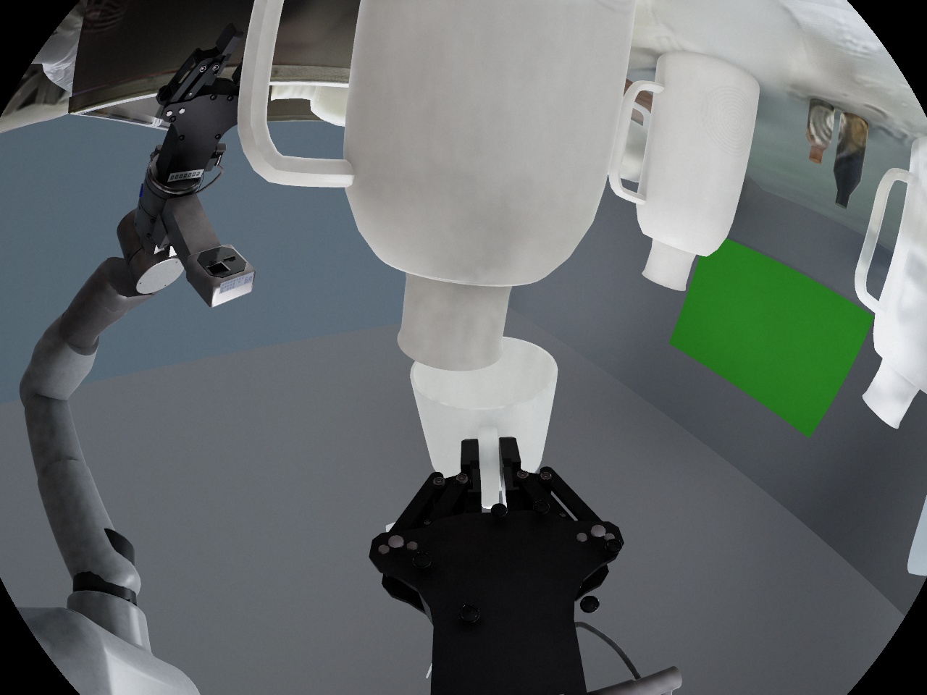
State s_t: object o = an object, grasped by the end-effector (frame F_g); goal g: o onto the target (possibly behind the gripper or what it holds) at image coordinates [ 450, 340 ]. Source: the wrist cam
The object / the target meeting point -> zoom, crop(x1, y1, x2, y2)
crop(310, 220, 650, 560)
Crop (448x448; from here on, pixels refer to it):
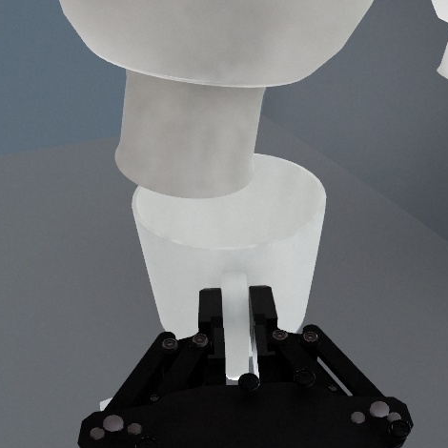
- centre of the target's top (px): (185, 159)
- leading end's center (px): (228, 192)
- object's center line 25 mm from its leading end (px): (230, 236)
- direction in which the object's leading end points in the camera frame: [-0.06, -0.90, -0.44]
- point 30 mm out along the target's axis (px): (178, 214)
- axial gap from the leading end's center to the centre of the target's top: 16.8 mm
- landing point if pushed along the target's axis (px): (234, 161)

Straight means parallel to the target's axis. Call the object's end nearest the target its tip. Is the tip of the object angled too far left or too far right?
Too far left

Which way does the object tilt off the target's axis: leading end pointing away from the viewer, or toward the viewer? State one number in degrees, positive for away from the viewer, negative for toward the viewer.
3

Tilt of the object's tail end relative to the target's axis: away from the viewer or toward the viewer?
toward

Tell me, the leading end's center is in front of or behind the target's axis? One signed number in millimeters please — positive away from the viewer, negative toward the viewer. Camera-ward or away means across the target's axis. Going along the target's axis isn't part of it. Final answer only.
5.4

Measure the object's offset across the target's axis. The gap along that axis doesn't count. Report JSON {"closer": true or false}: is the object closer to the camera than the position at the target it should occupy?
{"closer": false}
